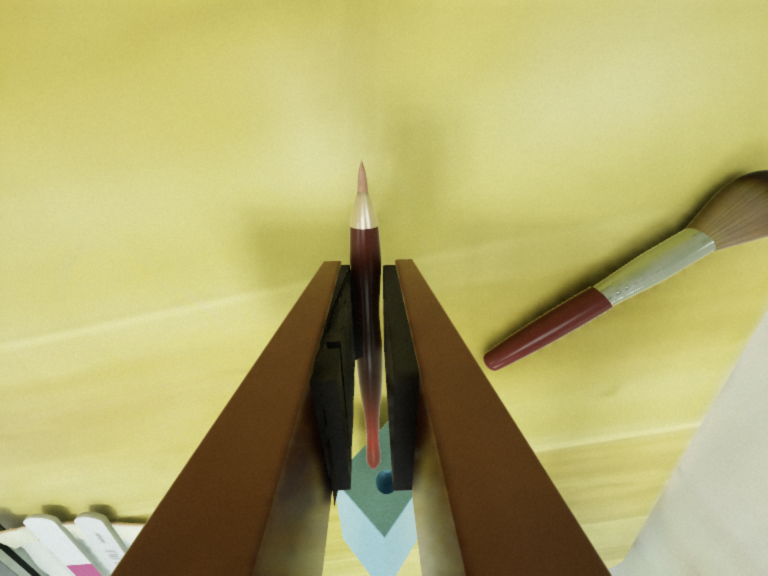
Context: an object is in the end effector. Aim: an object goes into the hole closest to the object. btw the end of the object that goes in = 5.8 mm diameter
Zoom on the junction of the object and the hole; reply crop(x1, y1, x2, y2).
crop(280, 410, 420, 550)
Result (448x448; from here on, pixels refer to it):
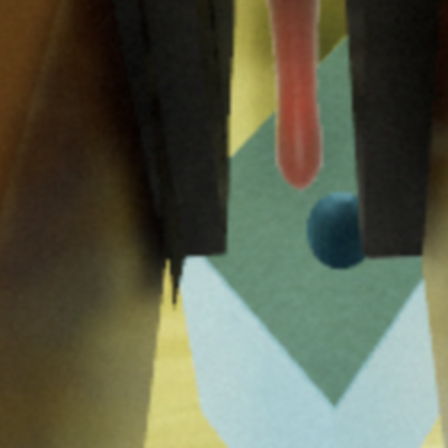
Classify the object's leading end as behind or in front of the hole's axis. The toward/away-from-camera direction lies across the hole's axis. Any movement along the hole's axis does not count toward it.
in front
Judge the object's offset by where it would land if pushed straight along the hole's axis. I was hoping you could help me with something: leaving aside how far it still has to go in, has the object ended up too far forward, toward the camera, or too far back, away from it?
forward
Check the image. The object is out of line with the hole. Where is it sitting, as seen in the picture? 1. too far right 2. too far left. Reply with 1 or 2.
2
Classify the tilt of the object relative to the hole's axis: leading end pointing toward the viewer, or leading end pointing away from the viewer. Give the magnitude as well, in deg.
1° away
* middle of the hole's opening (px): (341, 229)
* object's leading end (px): (300, 187)
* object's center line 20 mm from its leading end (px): (296, 89)
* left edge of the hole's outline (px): (306, 230)
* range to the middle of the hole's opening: 14.6 cm
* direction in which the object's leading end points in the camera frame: [0.01, 0.88, 0.48]
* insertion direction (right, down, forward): [0.00, 0.89, 0.46]
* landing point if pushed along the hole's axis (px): (303, 265)
